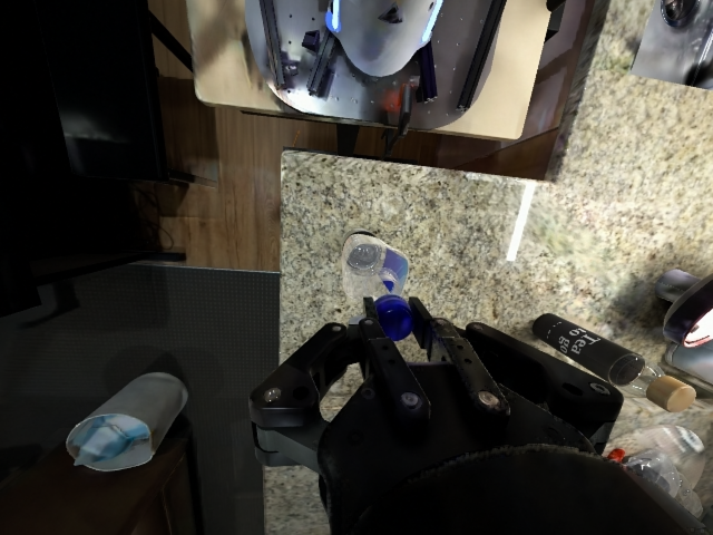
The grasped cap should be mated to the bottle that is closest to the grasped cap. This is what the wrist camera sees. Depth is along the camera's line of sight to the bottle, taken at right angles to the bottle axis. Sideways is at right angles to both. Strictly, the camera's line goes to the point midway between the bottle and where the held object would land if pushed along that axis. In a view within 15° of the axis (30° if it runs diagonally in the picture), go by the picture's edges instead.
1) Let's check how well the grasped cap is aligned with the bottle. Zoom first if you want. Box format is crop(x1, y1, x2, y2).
crop(340, 250, 460, 370)
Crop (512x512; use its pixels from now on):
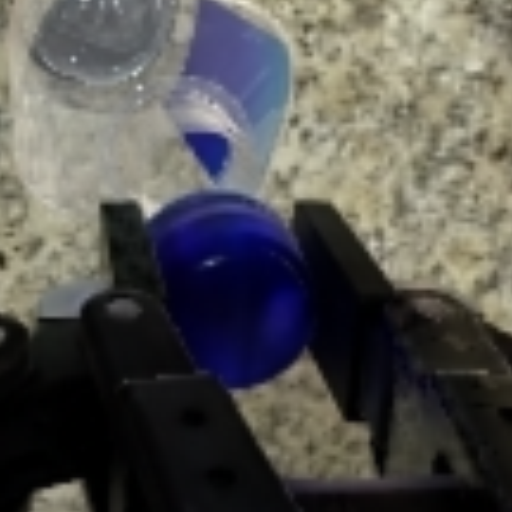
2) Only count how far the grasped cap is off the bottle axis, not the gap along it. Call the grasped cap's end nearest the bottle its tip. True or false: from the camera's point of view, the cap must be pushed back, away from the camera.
False
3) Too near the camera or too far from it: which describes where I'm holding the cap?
Too far from it.
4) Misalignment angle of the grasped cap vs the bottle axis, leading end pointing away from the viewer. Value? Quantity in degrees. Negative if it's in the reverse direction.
-2
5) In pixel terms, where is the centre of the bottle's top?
(198, 187)
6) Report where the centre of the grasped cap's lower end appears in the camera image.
(212, 263)
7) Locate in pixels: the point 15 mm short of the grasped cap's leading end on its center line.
(229, 308)
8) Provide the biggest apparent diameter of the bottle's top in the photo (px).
136
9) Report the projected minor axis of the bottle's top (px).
124
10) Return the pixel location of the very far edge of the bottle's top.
(228, 241)
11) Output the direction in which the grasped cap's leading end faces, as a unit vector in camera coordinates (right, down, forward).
[-0.04, -0.31, 0.95]
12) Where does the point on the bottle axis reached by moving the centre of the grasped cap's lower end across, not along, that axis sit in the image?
(205, 198)
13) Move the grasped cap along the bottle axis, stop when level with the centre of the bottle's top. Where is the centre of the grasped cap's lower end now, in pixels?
(205, 250)
